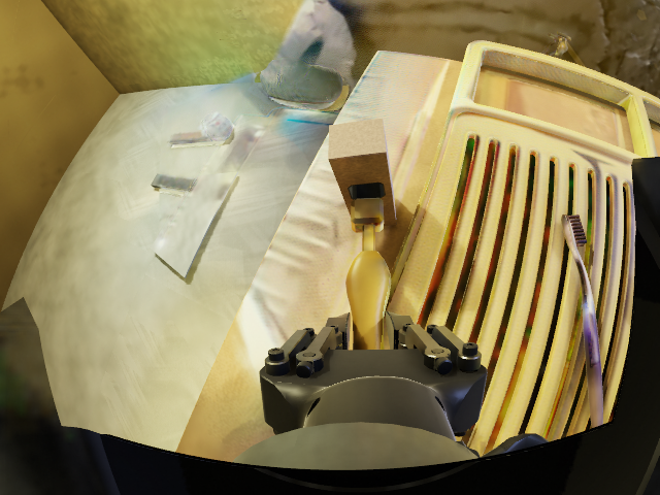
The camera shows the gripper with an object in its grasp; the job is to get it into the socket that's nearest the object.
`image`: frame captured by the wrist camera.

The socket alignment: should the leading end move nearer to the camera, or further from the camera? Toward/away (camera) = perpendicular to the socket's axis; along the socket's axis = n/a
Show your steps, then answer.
Leading end at x=367, y=203, socket at x=366, y=191
Gap along the axis ≈ 5.5 mm
Pushed straight in, it lands at x=366, y=197
Its miss has a component of 5.9 px further from the camera
Scale that way ≈ 0.66 px/mm
Offset = 5.9 / 0.66 = 8.9 mm
Answer: nearer

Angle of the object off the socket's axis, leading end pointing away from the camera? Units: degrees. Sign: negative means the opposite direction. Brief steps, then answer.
If it were straight, the object would be seen about 58° from end-on
It's seen about 56° from end-on
Its tail end leans 58 - 56 = 2° nearer to the camera, so its leading end points further from the camera
Answer: 2

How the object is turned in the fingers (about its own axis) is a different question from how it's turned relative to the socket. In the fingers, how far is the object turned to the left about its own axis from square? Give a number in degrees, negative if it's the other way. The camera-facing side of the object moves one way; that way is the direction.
1

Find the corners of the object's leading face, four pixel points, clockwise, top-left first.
x=352, y=197, x=381, y=196, x=380, y=208, x=353, y=209

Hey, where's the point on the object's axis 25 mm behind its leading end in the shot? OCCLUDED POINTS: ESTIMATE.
x=368, y=229

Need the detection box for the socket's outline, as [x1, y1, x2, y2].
[348, 182, 384, 200]

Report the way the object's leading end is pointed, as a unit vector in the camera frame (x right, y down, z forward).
[0.02, -0.90, 0.45]
